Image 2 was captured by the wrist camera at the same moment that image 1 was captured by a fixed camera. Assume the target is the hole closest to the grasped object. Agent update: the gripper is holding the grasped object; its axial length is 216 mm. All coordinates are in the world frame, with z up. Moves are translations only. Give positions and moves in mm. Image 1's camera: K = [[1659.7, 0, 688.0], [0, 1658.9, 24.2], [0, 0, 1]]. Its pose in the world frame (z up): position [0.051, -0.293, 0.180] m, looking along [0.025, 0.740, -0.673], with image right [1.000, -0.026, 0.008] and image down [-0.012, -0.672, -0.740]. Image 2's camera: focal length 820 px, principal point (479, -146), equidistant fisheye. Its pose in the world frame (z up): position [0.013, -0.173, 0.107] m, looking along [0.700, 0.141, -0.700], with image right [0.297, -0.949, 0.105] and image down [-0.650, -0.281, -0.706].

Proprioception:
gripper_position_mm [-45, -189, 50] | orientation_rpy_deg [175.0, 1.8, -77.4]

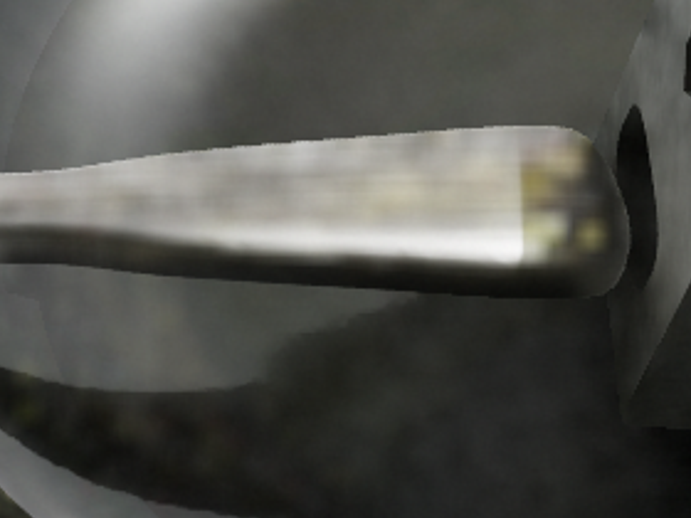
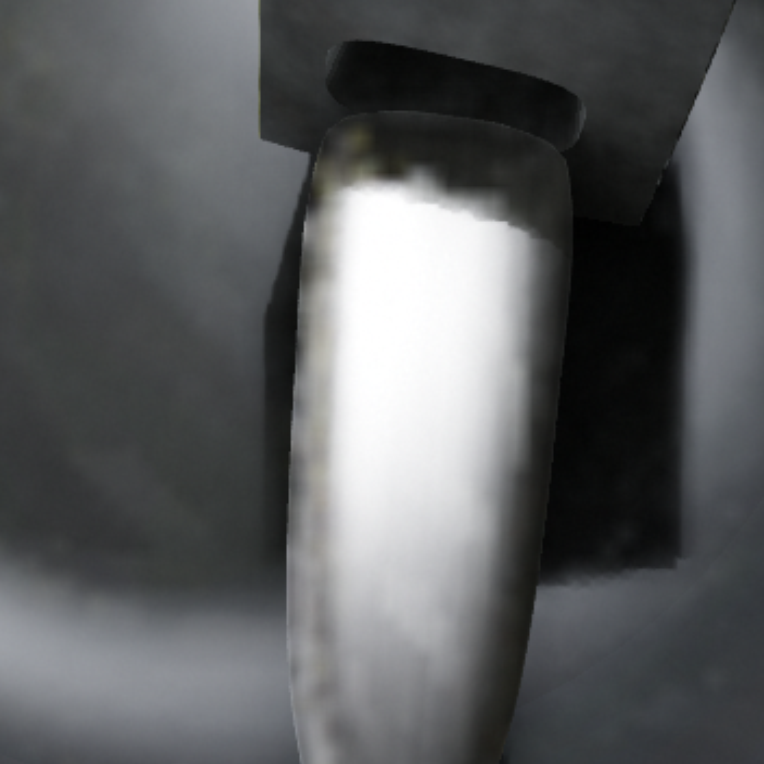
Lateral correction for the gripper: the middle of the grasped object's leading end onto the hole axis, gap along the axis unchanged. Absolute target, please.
[-44, -189, 52]
